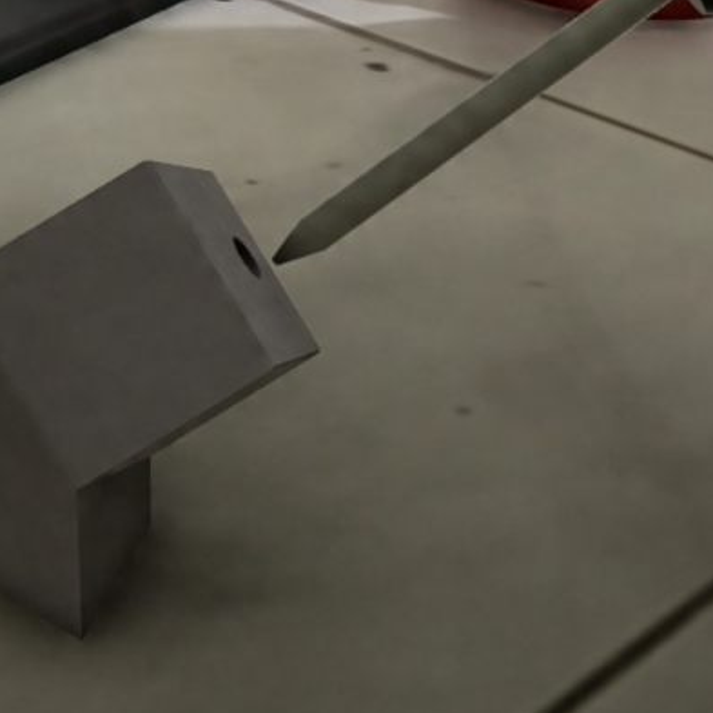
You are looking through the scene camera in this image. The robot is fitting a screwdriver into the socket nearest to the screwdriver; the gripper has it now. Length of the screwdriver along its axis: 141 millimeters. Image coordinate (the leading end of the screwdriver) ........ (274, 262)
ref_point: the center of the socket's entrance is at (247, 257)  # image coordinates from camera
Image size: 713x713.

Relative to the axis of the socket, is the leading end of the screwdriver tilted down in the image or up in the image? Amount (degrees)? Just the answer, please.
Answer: down, 5°
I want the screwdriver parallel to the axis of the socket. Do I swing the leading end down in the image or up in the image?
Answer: up
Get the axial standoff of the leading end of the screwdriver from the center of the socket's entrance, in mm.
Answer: 3.0 mm
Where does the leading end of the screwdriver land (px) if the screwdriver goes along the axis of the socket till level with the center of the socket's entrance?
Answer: (253, 274)
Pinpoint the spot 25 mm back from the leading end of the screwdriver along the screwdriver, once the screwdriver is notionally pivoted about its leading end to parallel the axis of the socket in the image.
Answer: (447, 156)
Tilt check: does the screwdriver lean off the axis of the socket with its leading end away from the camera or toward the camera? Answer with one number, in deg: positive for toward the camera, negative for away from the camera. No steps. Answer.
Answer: -1
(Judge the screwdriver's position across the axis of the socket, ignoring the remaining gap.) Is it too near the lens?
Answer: Yes
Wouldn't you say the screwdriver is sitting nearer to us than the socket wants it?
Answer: Yes
